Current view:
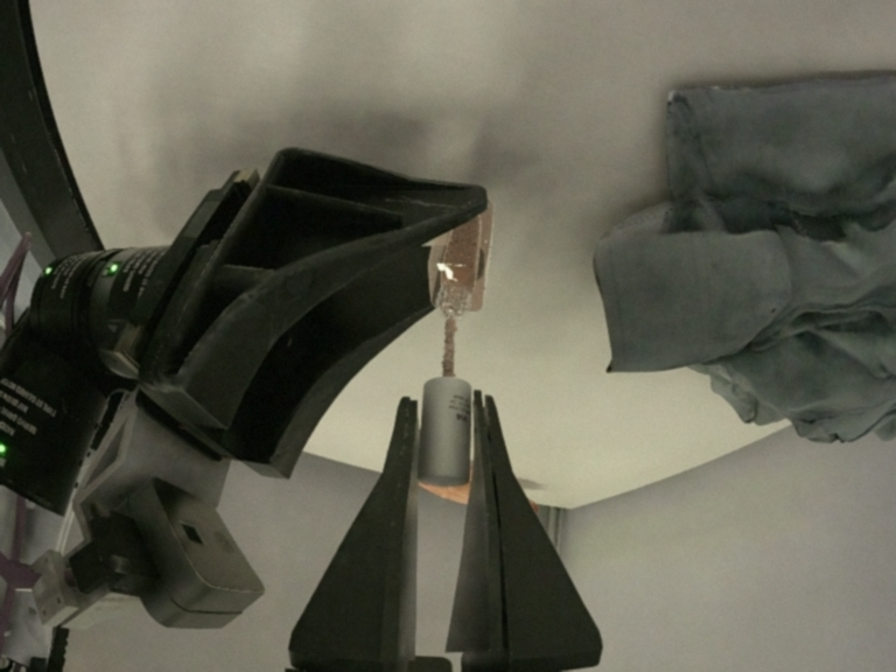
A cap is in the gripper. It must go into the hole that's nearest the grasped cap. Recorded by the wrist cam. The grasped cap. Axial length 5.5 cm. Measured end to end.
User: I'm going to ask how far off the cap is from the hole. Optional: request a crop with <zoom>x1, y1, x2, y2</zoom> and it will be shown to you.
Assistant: <zoom>390, 270, 510, 390</zoom>
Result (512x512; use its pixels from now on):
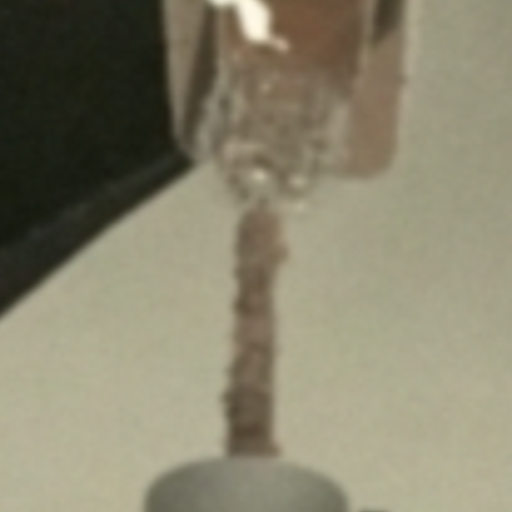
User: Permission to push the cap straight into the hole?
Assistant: No. Swing the cap's rear end 6 deg left, pivoting on its leading end. Shift the cap 1.9 mm towards the camera. Then slide it straight in.
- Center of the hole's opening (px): [263, 185]
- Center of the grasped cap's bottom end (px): [261, 213]
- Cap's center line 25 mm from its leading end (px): [248, 500]
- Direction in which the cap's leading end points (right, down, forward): [0.04, -0.84, 0.55]
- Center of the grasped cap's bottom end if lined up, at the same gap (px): [260, 198]
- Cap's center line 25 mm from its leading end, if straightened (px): [211, 496]
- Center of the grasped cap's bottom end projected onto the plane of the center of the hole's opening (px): [263, 200]
